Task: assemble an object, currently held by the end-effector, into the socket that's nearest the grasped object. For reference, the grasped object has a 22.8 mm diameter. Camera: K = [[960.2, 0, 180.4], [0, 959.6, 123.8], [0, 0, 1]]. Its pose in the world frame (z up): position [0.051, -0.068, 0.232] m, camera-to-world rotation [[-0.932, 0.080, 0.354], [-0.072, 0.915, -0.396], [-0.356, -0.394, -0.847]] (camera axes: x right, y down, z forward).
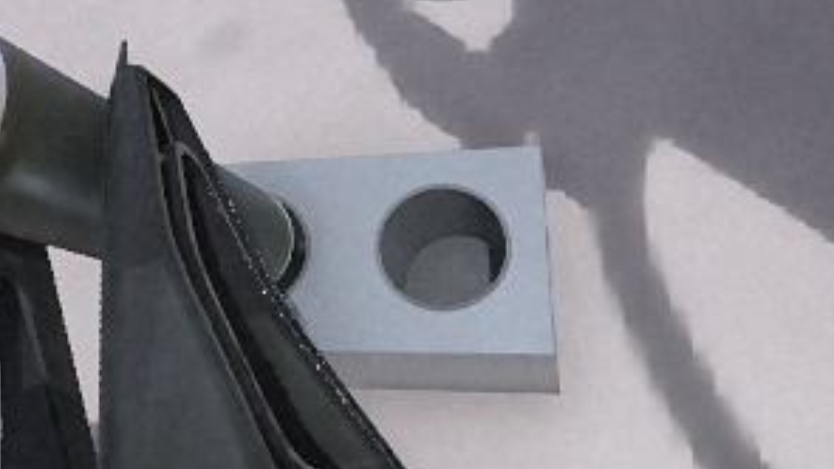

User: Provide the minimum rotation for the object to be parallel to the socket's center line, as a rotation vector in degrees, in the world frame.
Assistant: [8, -4, 0]

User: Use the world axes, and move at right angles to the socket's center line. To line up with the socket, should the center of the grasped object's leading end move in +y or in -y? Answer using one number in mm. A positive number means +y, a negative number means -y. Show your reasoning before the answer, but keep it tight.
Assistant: Move right ≈ 0.1 mm, along [-1.00, -0.08, 0.00]
Move down in the image ≈ -0.1 mm, along [-0.08, 1.00, 0.00]
y: 0.1 × -0.08 + -0.1 × 1.0 = -0.1 mm
Final answer: -0.1

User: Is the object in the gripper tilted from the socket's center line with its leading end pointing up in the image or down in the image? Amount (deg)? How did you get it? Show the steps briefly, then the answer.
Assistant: Leading end at [240, 241]
50 mm back along its center line: [124, 192]
If it were straight, that would be at [146, 151]
The difference has a component of 36.1 px down in the image
At about 5.77 px/mm, that's 36.1 / 5.77 = 6.3 mm
Its tail end leans asin(6.3 / 50) = 7° that way, so its leading end points up in the image
Final answer: Up, 7°

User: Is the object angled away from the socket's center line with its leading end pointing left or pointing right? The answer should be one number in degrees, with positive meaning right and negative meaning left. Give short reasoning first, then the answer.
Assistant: Leading end at [240, 241]
50 mm back along its center line: [124, 192]
If it were straight, that would be at [146, 151]
The difference has a component of 22.2 px left
At about 5.78 px/mm, that's 22.2 / 5.78 = 3.8 mm
Its tail end leans asin(3.8 / 50) = 4° that way, so its leading end points right
Final answer: 4

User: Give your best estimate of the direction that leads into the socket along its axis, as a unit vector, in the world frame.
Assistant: [0.00, 0.00, -1.00]

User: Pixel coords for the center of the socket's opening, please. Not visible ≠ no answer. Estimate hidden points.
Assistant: [250, 250]

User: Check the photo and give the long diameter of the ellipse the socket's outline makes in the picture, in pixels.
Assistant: 115 px

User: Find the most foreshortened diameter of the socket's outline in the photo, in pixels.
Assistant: 105 px

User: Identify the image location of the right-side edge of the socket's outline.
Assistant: [306, 244]

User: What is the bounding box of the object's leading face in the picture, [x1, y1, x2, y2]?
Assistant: [189, 187, 293, 297]

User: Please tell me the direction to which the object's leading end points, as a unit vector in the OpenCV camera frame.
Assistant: [0.42, 0.26, 0.87]

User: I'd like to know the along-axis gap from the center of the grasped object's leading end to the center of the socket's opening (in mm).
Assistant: 6.5 mm

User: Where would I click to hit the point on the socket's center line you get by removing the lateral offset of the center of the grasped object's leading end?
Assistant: [240, 241]

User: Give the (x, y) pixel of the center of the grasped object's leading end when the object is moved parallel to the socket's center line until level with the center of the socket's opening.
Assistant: [249, 250]

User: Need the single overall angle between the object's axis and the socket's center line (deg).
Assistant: 8°
